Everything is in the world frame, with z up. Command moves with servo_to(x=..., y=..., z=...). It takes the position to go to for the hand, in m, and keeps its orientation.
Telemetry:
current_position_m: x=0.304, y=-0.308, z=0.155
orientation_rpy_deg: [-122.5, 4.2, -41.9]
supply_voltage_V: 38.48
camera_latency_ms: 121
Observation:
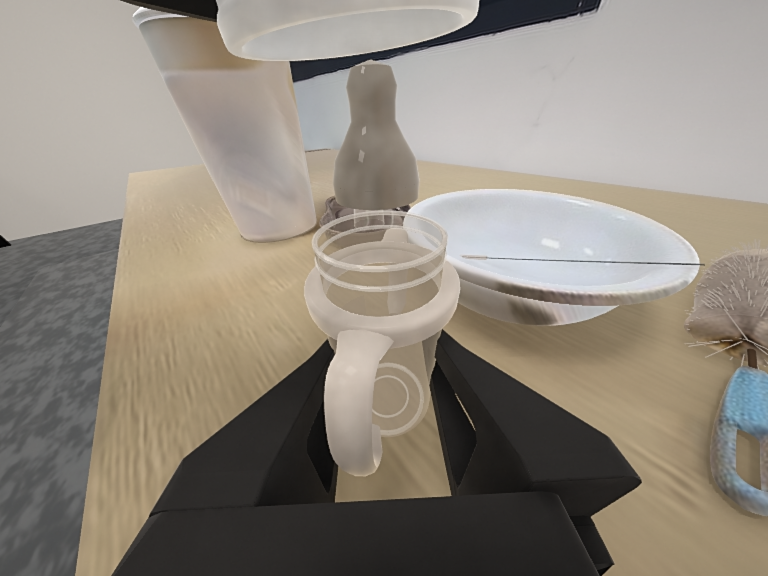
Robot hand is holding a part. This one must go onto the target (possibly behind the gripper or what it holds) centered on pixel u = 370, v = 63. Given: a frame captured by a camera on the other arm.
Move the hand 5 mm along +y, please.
servo_to(x=0.304, y=-0.303, z=0.155)
